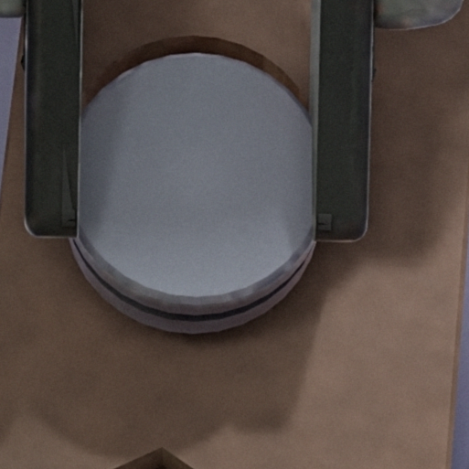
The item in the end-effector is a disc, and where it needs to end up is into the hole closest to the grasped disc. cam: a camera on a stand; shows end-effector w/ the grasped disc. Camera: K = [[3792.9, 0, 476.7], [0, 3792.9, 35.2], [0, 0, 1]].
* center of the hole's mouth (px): (192, 156)
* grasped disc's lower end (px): (193, 213)
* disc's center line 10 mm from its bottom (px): (195, 189)
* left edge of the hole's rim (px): (62, 159)
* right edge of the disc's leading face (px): (319, 211)
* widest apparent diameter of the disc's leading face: 254 px
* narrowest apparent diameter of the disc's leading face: 239 px
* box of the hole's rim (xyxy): [62, 35, 321, 280]
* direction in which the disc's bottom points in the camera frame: [-0.10, 0.35, 0.93]
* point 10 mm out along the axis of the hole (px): (191, 131)
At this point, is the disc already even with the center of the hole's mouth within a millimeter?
no
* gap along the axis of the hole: 7.1 mm
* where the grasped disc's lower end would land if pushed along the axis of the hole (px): (193, 229)
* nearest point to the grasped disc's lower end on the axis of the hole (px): (191, 139)
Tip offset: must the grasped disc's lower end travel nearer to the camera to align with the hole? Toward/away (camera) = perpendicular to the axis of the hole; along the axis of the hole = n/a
no
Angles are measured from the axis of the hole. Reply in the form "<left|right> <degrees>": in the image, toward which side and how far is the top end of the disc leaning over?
right 2.0
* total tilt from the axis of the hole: 2.0 deg
